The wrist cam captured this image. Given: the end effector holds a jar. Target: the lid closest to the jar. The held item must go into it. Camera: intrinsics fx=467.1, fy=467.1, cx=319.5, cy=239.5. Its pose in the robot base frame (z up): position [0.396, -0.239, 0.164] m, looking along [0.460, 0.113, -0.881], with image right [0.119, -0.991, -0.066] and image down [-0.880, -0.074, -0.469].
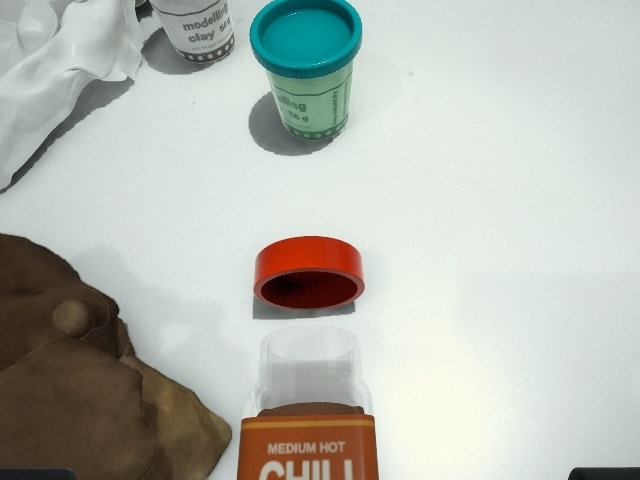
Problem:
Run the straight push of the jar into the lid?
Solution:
No. Swing the jar's rear end 6° away from the camera, pivoting on its leading end. Move the jar 0.0027 m toward the camera. Then guide it straight in.
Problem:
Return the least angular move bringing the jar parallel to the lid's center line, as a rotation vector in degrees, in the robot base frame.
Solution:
[1, -6, 1]
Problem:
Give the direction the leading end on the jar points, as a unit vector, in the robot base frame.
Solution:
[0.99, 0.14, -0.10]
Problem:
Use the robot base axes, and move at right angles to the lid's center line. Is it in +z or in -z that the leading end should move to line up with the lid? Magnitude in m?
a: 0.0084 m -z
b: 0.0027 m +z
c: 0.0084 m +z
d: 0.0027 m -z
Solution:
b
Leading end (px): (310, 344)
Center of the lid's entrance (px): (309, 291)
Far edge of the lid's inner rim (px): (309, 307)
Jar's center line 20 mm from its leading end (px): (310, 398)
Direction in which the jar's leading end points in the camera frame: [-0.01, -0.83, 0.56]
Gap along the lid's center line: 0.0207 m
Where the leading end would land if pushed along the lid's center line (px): (309, 293)
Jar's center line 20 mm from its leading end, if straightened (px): (311, 399)
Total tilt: 6°
